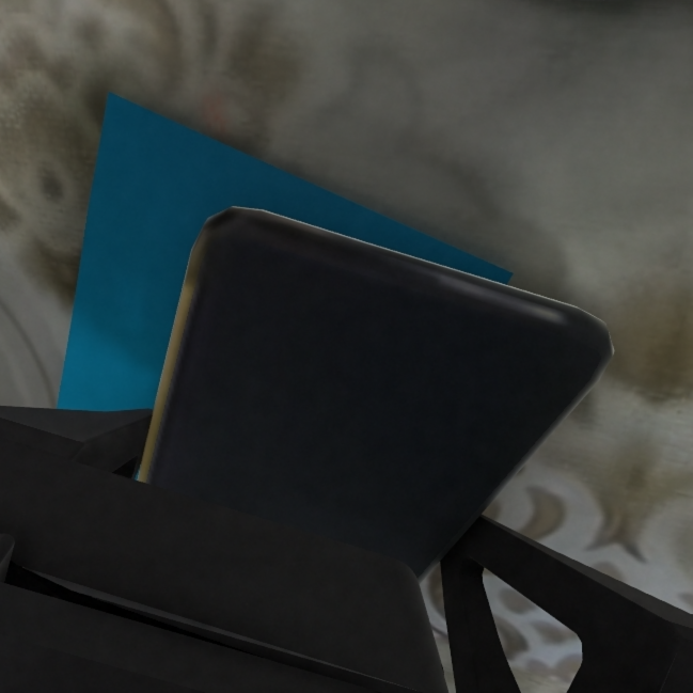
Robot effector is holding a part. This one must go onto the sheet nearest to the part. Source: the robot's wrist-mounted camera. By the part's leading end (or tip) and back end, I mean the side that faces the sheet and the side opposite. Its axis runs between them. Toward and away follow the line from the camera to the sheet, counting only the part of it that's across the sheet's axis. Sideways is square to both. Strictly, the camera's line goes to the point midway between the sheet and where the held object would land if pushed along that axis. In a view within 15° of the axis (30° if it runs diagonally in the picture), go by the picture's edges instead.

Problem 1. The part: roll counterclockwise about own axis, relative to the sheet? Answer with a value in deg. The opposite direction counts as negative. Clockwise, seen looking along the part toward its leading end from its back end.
0.7
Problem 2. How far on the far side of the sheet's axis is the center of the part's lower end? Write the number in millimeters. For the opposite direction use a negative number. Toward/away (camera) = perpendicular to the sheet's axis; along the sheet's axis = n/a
2.5
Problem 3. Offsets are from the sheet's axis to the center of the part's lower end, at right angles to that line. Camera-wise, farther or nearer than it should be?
Farther
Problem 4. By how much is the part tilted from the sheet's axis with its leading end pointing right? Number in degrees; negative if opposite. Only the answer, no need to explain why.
-12.9
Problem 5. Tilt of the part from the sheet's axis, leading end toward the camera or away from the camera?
toward
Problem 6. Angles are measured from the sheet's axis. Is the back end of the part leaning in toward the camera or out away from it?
away
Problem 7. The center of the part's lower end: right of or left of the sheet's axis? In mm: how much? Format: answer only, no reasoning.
right, 31.7 mm
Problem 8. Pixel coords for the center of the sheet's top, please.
[219, 405]
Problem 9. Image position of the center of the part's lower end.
[296, 499]
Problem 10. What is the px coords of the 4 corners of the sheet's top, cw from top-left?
[106, 89], [517, 272], [300, 630], [39, 485]
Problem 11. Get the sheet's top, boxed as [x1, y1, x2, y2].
[39, 89, 517, 630]
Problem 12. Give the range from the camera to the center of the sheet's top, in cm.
18.7 cm
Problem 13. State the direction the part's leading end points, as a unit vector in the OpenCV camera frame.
[0.14, -0.55, 0.82]
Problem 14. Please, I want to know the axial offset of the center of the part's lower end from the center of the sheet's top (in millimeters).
13.5 mm
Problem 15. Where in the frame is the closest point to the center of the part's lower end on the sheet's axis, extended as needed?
[199, 433]
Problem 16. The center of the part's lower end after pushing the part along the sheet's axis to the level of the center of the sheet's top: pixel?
[310, 466]
